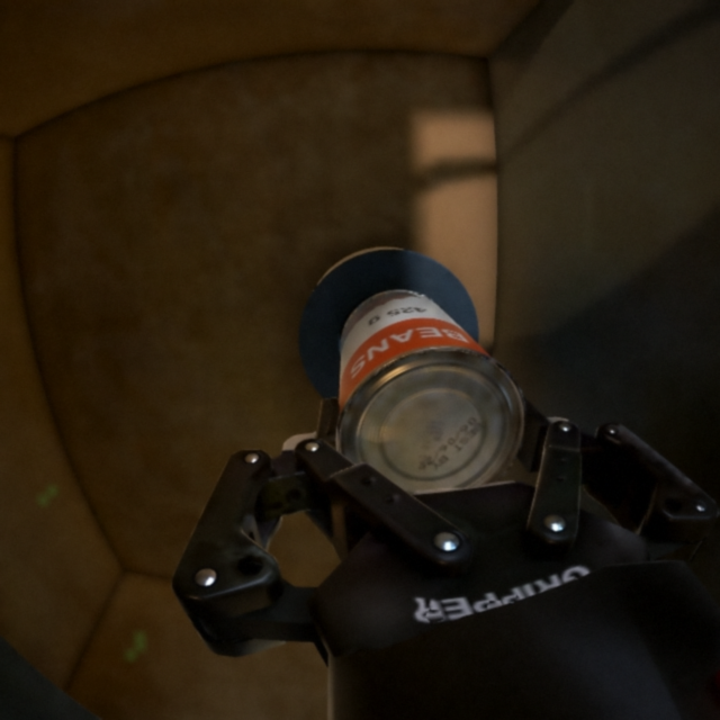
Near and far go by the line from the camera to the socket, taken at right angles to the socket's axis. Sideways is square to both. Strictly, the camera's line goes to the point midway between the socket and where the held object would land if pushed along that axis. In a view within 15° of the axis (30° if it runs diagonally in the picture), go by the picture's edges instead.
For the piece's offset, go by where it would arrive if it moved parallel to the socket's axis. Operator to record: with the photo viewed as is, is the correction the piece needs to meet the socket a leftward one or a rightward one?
Leftward
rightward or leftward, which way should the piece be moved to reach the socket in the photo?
leftward
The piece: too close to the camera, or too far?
Too close
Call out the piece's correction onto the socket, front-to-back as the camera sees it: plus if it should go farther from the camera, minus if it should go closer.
+4.1 mm
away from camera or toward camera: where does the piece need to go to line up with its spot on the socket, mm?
away from camera, 4.1 mm
